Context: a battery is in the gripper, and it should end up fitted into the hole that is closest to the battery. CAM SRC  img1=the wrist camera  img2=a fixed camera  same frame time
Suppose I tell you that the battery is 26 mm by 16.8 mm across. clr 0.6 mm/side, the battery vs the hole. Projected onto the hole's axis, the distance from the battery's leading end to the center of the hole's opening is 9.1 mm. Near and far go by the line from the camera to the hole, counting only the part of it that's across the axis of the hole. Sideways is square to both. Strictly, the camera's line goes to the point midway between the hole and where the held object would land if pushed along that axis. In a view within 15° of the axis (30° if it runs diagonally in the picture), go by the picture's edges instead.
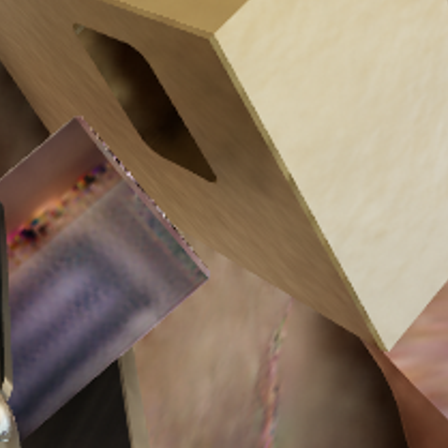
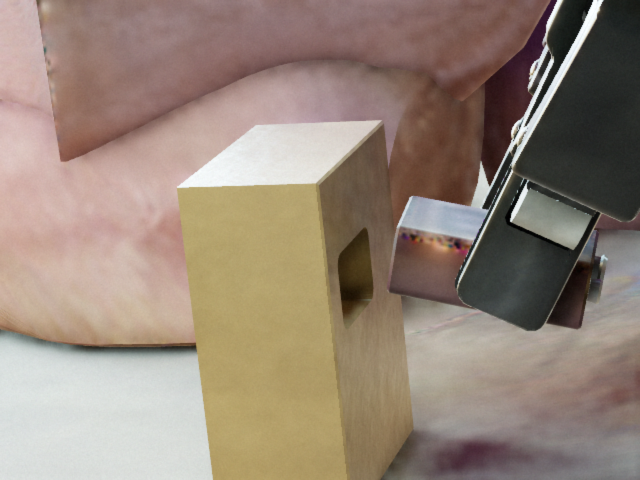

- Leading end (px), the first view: (145, 193)
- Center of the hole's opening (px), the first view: (144, 103)
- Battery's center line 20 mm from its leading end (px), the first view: (33, 289)
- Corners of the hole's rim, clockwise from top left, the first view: (66, 19), (140, 48), (223, 189), (148, 149)
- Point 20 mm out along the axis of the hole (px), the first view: (43, 201)
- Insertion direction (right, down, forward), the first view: [0.70, -0.62, 0.34]
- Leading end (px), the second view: (398, 243)
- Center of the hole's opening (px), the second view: (356, 277)
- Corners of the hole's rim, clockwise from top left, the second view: (367, 223), (374, 296), (344, 333), (336, 257)
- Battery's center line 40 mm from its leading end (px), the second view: (568, 275)
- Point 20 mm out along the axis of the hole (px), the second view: (440, 276)
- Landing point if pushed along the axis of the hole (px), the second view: (360, 244)
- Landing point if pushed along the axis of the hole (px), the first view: (190, 148)

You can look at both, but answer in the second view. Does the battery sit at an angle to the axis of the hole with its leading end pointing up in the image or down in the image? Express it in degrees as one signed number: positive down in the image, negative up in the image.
-12

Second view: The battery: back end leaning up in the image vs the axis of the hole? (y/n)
No

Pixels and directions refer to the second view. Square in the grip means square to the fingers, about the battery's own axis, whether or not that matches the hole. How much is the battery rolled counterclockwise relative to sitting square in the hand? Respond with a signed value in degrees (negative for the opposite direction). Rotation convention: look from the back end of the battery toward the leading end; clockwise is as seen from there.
-4

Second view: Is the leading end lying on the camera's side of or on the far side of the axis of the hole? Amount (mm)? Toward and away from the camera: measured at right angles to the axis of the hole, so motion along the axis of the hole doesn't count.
Far side, 4.5 mm

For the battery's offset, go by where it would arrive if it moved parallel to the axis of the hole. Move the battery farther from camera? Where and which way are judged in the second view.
No

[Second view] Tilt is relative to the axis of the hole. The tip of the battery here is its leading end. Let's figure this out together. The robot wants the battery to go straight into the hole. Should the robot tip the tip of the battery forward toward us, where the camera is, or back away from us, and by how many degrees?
Back away from us, 10 degrees.

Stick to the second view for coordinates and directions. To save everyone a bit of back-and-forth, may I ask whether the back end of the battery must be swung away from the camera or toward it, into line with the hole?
Toward

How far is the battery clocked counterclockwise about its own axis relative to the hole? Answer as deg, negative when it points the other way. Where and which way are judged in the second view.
3

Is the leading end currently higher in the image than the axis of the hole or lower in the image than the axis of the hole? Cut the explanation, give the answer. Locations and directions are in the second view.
Higher
